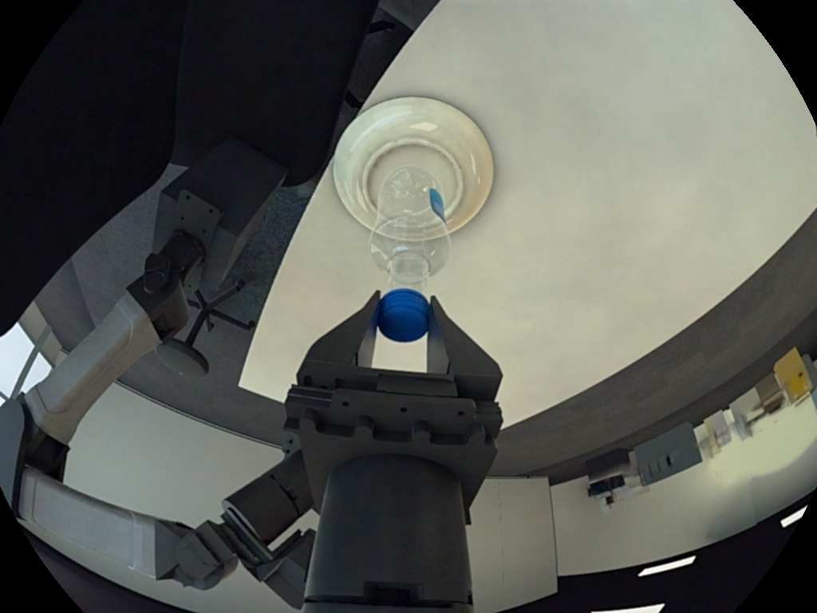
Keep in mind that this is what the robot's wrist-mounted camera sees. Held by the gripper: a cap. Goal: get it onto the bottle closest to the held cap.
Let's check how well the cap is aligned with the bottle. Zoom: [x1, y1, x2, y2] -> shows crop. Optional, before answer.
[340, 230, 450, 340]
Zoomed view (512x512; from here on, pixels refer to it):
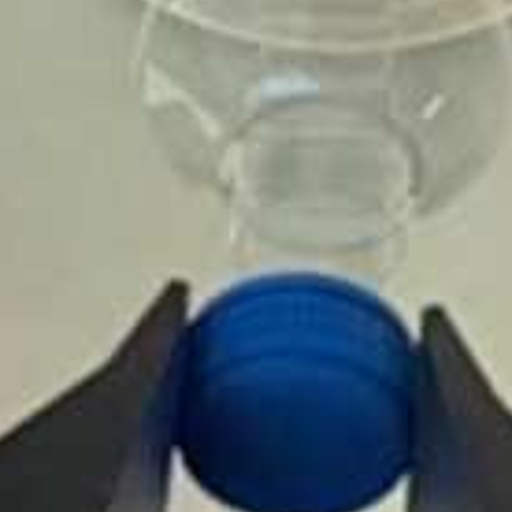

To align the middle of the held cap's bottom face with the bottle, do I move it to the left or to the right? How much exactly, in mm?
2 mm right

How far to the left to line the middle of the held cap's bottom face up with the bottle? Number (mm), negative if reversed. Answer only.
-2

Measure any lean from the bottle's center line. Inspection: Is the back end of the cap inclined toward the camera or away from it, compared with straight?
The back end is inclined 4° toward the camera.

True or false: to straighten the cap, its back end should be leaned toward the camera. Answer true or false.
false
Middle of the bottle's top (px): (319, 252)
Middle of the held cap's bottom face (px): (298, 361)
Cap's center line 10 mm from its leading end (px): (296, 415)
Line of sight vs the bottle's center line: 44°
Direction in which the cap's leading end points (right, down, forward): [0.02, -0.69, 0.73]
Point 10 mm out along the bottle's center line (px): (317, 301)
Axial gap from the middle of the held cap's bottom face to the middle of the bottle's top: 23 mm
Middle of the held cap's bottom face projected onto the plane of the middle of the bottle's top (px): (303, 243)
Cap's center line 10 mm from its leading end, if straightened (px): (296, 419)
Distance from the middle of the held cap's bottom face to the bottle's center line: 3 mm
